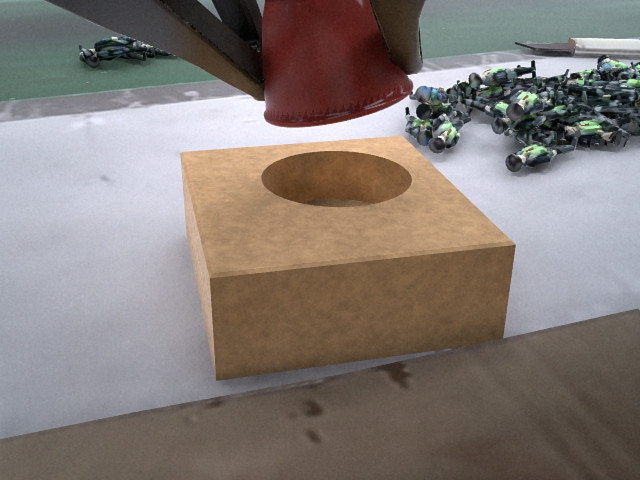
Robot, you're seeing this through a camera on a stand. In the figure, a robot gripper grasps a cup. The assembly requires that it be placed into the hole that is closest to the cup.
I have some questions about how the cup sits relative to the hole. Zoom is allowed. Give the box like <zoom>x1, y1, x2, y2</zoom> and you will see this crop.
<zoom>100, 0, 480, 380</zoom>
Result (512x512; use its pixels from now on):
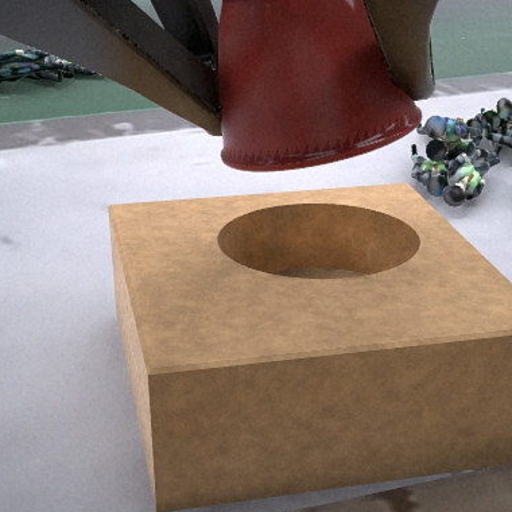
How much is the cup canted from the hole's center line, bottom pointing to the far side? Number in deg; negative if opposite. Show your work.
If it were straight, the cup would be seen about 74° from end-on
It's seen about 76° from end-on
Its rear end leans 76 - 74 = 2° to the far side, so its bottom points to the near side
Final answer: -2
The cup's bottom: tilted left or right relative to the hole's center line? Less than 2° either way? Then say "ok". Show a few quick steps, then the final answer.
Bottom at (321, 138)
20 mm back along its center line: (299, 32)
If it were straight, that would be at (323, 30)
The difference has a component of 24.2 px left
At about 5.5 px/mm, that's 24.2 / 5.5 = 4.4 mm
Its rear end leans asin(4.4 / 20) = 13° that way, so its bottom points right
Final answer: Right
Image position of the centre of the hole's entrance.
(318, 237)
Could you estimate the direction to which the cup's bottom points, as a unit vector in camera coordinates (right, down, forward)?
[0.21, 0.89, 0.39]
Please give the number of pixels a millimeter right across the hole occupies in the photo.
5.0
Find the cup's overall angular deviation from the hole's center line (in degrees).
13°
